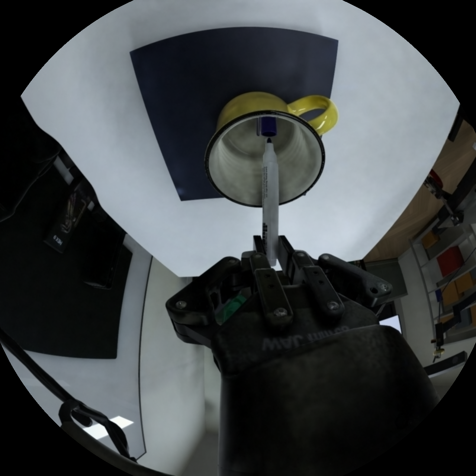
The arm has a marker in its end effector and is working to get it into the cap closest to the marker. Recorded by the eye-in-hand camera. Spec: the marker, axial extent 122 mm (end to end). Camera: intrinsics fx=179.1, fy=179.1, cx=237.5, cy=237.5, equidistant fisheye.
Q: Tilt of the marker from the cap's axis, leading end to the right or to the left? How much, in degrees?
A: 1° left
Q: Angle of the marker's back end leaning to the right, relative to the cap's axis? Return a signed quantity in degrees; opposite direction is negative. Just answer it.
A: 1
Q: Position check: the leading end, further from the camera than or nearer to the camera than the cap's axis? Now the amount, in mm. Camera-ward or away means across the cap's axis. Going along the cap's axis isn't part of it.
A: Hard to tell from this view: somewhere between 7.0 mm nearer and 5.0 mm further. A closer look or another angle would help.
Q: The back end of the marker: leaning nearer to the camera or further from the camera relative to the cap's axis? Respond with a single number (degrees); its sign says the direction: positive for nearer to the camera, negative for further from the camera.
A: 5
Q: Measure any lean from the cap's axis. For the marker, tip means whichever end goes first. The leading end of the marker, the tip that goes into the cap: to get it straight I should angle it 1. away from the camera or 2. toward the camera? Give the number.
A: 2
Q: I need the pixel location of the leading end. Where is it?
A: (269, 137)
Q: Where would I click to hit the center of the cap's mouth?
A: (269, 134)
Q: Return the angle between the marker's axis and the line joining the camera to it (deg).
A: 63
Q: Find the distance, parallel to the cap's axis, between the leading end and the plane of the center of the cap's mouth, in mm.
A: 3.0 mm
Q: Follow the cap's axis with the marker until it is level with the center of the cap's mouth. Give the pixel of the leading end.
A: (268, 134)
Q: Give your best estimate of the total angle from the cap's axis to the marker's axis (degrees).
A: 5
